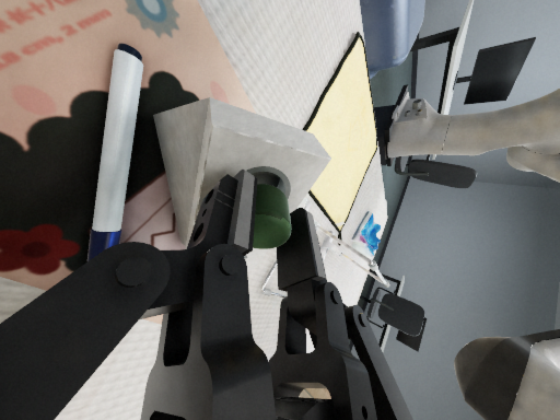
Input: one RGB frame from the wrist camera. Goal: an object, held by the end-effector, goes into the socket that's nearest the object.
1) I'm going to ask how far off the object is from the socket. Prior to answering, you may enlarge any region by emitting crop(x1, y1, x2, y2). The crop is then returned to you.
crop(230, 130, 340, 240)
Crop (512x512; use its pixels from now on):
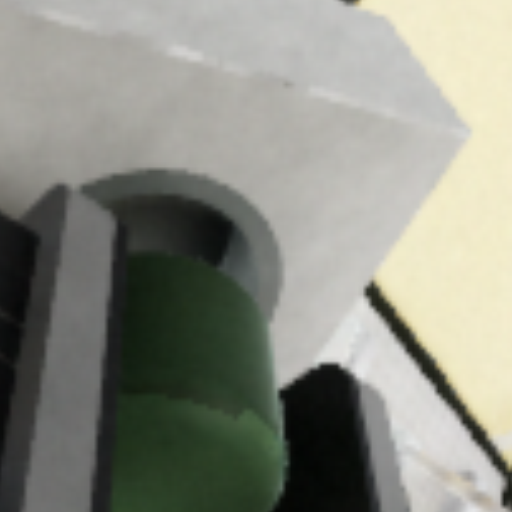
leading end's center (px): [142, 346]
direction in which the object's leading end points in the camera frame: [-0.05, -0.76, 0.65]
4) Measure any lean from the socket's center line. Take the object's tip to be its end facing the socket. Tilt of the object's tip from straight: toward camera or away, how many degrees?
Away, 3°
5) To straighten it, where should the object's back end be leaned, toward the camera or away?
It should be leaned away from the camera.
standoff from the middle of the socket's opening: 5 mm
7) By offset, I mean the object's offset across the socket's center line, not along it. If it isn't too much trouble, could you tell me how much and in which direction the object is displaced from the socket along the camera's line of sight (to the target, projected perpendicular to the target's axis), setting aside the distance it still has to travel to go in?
2 mm away from the camera
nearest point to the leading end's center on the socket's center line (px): [144, 336]
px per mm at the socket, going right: 8.6
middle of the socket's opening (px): [135, 304]
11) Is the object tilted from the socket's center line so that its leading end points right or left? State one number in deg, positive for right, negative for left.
+12
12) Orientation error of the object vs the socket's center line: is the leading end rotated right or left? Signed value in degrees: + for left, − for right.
-12
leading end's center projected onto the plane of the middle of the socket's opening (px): [133, 314]
